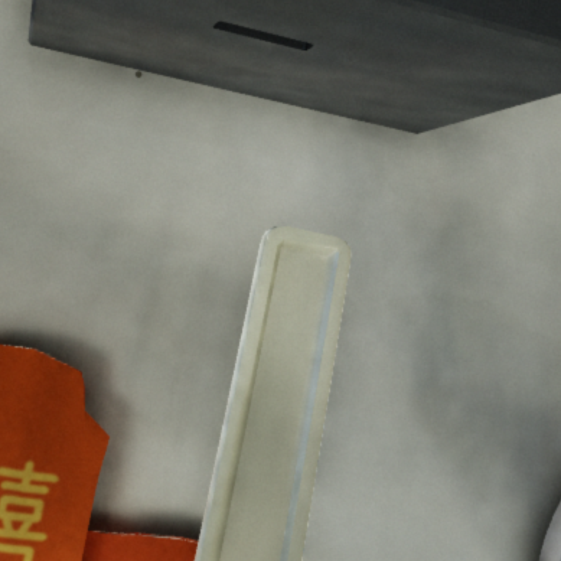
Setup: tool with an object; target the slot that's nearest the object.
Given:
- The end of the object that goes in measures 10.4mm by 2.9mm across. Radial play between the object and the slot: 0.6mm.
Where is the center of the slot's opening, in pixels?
(263, 36)
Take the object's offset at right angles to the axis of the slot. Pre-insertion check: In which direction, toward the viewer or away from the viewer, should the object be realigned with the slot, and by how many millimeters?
Away from the viewer, 5.7 mm
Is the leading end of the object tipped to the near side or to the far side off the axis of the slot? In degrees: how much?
3 deg to the far side
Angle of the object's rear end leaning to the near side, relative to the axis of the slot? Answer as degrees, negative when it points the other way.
3
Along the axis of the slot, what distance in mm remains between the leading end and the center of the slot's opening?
21.7 mm
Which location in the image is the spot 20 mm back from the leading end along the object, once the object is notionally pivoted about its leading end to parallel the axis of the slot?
(274, 425)
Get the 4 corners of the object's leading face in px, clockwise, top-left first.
(263, 224), (268, 222), (354, 240), (348, 242)
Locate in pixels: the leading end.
(309, 232)
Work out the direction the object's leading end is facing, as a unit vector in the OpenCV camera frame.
[0.17, -0.95, 0.25]
